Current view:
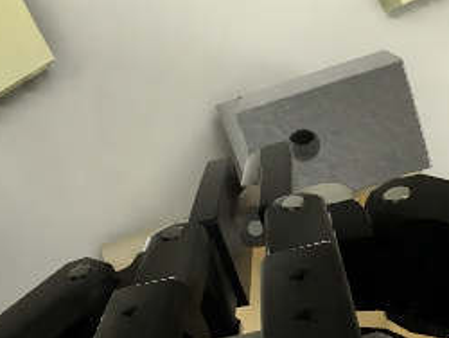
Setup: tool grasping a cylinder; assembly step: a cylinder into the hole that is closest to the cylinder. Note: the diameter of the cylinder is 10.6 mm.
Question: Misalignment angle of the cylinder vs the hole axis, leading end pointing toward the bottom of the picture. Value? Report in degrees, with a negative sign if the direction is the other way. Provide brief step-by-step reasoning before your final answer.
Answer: Leading end at [263, 167]
30 mm back along its center line: [258, 205]
If it were straight, that would be at [258, 201]
The difference has a component of 3.4 px toward the bottom of the picture
At about 3.81 px/mm, that's 3.4 / 3.81 = 0.9 mm
Its tail end leans asin(0.9 / 30) = 2° that way, so its leading end points toward the top of the picture
=> -2
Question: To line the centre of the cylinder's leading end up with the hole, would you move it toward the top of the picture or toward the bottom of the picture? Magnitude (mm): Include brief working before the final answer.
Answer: Leading end at [263, 167], hole at [303, 145]
Gap along the axis ≈ 27.2 mm
Pushed straight in, it lands at [266, 144]
Its miss has a component of 0.6 px toward the top of the picture
Scale that way ≈ 2.86 px/mm
Offset = 0.6 / 2.86 = 0.2 mm
=> 0.2 mm down
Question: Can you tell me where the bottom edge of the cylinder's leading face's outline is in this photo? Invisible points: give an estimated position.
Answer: [263, 184]
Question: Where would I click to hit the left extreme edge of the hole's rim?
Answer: [287, 145]
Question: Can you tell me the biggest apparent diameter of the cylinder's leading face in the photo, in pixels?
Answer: 36
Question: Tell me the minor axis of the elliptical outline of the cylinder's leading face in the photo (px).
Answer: 34
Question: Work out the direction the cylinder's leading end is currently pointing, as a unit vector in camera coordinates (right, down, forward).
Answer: [0.02, -0.36, 0.93]
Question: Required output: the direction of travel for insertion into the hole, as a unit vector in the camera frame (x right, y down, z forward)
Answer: [0.02, -0.33, 0.94]
